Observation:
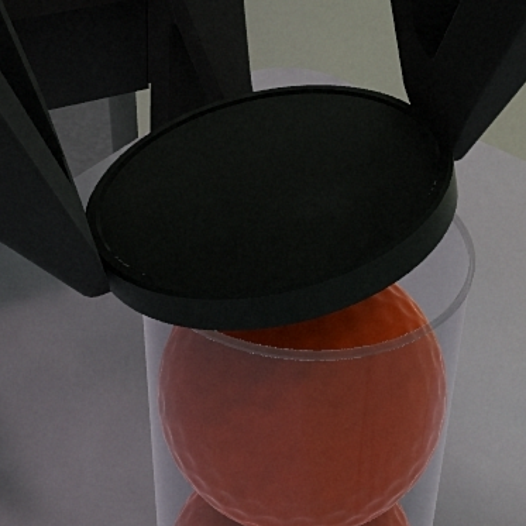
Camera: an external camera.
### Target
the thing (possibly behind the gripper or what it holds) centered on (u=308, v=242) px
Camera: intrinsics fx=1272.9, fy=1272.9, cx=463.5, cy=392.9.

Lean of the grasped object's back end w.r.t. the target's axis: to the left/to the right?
left
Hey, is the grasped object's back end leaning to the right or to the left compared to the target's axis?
left
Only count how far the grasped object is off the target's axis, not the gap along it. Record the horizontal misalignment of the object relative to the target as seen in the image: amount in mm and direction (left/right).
4.3 mm left
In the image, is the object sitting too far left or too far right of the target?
Left
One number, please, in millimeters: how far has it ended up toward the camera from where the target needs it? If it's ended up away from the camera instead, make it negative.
+4.8 mm
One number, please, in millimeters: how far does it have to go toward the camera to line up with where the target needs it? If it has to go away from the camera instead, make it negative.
-4.8 mm
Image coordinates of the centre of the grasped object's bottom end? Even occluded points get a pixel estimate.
(276, 212)
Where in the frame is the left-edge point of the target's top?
(134, 234)
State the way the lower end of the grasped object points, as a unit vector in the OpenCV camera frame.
[0.12, 0.73, 0.68]
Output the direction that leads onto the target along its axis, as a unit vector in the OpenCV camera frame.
[-0.12, 0.73, 0.67]
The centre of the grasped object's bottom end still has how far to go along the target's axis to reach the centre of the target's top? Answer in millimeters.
8.1 mm
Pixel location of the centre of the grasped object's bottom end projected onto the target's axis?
(310, 192)
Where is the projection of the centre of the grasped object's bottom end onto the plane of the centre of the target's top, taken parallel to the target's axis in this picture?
(275, 262)
